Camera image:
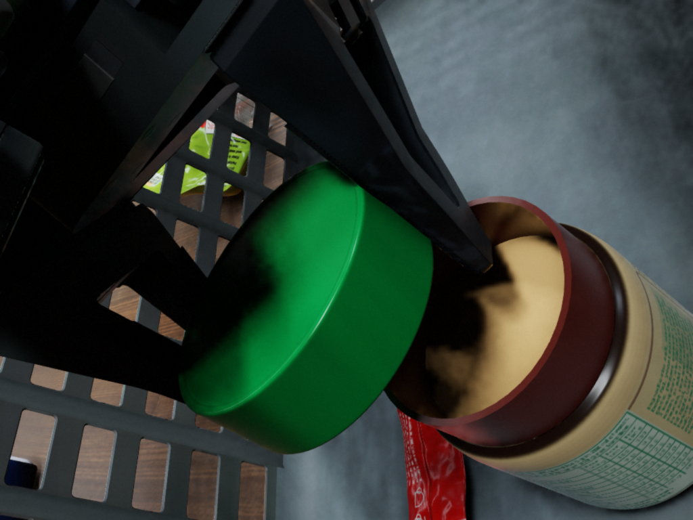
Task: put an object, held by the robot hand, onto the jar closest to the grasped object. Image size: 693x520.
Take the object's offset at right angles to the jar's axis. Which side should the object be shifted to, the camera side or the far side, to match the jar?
The camera side, 14 mm.
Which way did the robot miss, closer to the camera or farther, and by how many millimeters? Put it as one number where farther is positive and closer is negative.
+14 mm
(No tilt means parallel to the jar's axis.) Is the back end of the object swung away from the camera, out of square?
Yes
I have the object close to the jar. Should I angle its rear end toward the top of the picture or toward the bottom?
Bottom
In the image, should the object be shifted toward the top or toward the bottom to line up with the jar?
Toward the top
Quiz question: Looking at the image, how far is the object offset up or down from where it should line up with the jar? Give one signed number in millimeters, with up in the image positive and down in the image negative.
-18 mm
